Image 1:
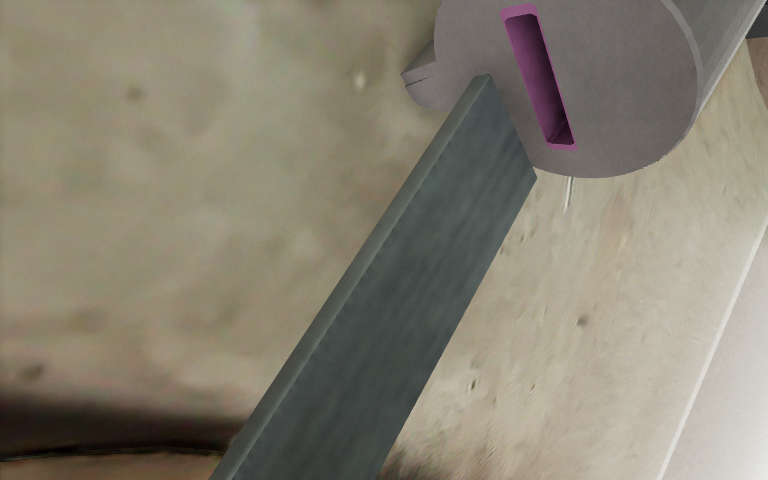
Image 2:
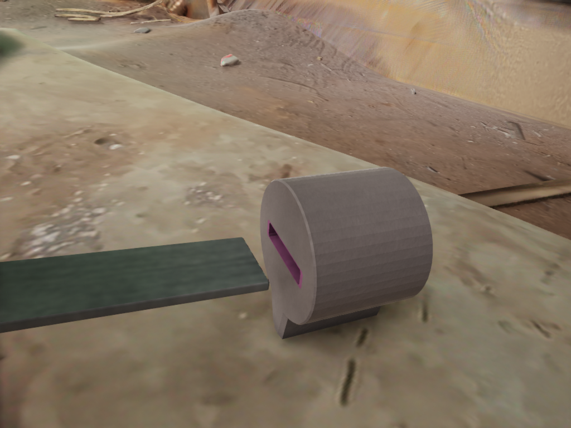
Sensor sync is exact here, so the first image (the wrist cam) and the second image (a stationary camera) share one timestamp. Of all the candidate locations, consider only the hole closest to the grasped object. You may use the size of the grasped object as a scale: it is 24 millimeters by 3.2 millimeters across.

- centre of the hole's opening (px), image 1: (542, 87)
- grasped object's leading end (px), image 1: (509, 130)
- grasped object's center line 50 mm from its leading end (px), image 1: (349, 400)
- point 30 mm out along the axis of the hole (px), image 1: (444, 219)
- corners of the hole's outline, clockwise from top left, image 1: (503, 18), (535, 12), (575, 145), (547, 143)
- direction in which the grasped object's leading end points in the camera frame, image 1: [0.52, -0.81, 0.28]
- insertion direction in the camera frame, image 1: [0.60, -0.77, 0.24]
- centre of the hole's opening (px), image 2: (283, 251)
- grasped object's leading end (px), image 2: (255, 261)
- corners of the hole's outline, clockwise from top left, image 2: (269, 221), (300, 271), (298, 285), (268, 235)
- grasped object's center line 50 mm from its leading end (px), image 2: (74, 285)
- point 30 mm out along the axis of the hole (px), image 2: (187, 268)
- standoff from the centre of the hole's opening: 9.5 mm
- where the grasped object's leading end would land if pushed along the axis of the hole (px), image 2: (284, 256)
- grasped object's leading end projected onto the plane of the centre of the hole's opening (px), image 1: (537, 92)
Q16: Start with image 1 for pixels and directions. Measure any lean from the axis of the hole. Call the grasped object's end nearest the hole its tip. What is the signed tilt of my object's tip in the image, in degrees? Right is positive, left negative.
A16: -5.0°
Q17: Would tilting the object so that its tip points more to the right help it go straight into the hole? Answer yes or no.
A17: yes
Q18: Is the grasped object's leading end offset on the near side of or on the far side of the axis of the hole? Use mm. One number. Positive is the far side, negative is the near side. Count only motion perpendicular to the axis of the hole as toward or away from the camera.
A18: 1.5
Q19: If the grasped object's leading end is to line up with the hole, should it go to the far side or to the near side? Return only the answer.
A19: near side
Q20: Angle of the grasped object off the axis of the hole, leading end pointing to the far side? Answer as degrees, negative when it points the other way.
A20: 2.3
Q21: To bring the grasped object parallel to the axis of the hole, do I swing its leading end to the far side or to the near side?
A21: near side
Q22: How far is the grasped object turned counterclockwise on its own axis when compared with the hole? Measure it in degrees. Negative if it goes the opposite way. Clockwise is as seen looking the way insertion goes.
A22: 0.5
